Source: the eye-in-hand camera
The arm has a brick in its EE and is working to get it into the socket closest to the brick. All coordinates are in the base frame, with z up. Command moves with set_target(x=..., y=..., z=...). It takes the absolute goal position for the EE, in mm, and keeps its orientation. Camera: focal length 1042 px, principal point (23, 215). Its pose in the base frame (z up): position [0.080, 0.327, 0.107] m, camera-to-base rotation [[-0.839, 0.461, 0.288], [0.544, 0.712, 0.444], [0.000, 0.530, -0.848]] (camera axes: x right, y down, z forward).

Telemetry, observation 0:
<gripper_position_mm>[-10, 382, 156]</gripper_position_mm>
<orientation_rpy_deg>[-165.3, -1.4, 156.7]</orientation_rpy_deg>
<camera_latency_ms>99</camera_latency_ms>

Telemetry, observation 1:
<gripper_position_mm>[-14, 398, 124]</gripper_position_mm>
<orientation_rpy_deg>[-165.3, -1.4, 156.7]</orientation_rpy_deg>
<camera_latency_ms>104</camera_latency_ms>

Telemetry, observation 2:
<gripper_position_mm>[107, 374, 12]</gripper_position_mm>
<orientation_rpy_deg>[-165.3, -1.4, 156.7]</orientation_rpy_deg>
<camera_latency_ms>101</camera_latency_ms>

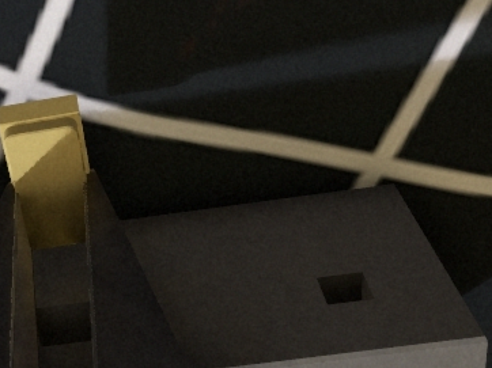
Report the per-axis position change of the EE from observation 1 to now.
[121, -24, -112]
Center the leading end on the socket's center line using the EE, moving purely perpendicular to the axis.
set_target(x=107, y=374, z=15)
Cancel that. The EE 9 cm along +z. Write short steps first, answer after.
Now at [107, 374, 12]
Move by [0, 0, 90]
x: 107 + 0 = 107
y: 374 + 0 = 374
z: 12 + 90 = 102
=> set_target(x=107, y=374, z=102)
